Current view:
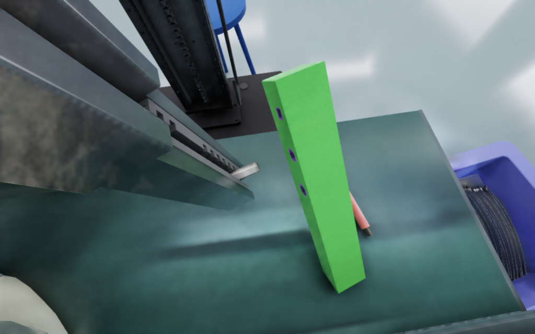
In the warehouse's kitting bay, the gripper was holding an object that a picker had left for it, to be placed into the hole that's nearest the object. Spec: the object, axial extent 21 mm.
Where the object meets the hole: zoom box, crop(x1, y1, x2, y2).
crop(200, 110, 310, 220)
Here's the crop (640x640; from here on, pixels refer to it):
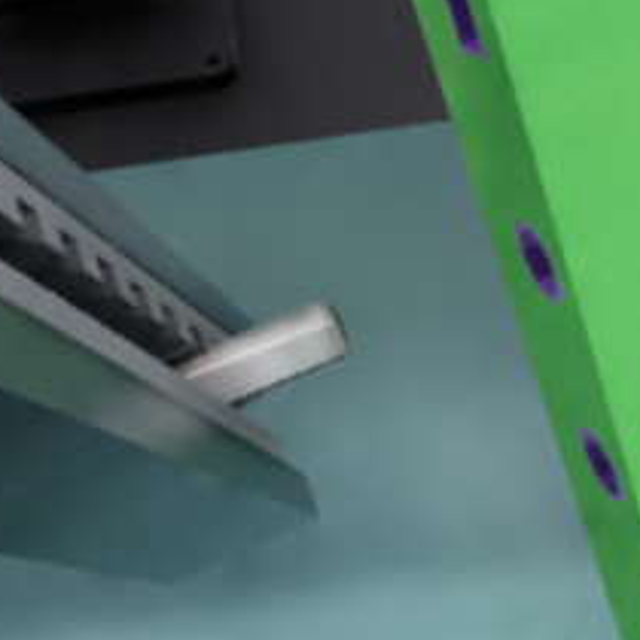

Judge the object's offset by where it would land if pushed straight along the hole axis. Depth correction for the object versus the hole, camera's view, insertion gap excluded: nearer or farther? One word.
nearer

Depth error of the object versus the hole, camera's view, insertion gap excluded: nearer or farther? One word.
farther

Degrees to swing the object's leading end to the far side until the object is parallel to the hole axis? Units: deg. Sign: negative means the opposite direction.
11

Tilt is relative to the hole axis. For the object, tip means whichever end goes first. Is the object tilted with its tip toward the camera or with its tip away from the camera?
It's tilted 11° with its tip toward the camera.

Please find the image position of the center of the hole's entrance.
[538, 263]

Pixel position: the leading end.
[340, 326]

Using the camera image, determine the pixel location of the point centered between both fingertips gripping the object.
[206, 446]

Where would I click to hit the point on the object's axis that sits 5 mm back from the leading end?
[271, 356]

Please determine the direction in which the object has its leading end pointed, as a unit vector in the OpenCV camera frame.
[0.92, -0.39, -0.06]

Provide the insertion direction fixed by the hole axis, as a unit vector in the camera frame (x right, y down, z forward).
[0.90, -0.41, 0.14]

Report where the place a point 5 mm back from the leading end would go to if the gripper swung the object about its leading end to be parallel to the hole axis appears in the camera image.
[271, 357]

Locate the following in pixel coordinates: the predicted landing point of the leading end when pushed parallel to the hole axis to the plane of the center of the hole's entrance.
[517, 246]
